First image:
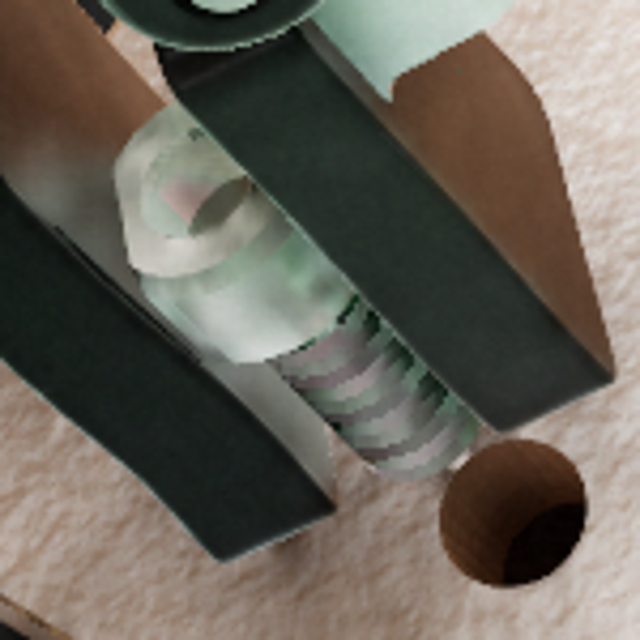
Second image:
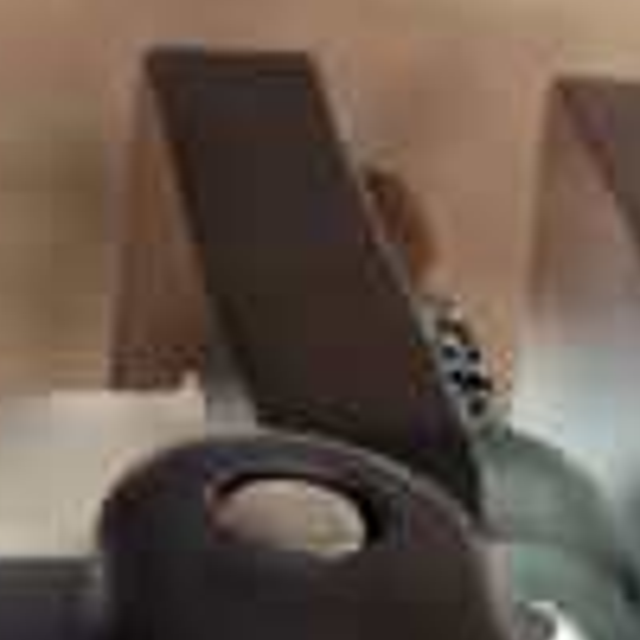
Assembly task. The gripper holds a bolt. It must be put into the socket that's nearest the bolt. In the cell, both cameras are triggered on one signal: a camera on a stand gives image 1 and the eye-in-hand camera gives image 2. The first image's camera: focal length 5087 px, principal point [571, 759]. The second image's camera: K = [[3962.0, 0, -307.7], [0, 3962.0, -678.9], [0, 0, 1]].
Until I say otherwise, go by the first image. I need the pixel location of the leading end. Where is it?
[421, 418]
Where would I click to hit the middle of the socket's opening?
[513, 513]
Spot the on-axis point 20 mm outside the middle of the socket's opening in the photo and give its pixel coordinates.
[395, 396]
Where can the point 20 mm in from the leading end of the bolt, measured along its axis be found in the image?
[243, 229]
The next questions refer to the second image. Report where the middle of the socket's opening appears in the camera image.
[342, 246]
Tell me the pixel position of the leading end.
[384, 367]
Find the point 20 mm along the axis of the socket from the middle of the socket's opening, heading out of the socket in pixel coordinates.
[450, 556]
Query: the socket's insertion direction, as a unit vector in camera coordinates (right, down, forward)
[-0.07, -0.42, 0.91]
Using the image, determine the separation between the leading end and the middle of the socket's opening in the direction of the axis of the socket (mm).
11 mm
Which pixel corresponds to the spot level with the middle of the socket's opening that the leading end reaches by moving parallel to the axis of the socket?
[328, 204]
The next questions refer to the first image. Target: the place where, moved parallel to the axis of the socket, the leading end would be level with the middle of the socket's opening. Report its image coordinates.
[485, 482]
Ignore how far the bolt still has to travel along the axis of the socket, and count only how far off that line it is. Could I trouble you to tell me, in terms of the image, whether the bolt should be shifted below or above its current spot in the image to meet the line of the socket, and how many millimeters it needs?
Below, 2 mm
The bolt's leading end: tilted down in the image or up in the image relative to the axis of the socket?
down
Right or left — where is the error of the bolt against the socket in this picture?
Left
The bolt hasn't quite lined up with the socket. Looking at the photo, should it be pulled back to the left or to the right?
It should be pulled back to the right.
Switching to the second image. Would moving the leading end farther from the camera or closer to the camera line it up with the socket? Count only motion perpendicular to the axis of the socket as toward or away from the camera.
farther
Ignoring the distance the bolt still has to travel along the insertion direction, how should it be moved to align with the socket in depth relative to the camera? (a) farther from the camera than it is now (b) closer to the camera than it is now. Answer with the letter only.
a
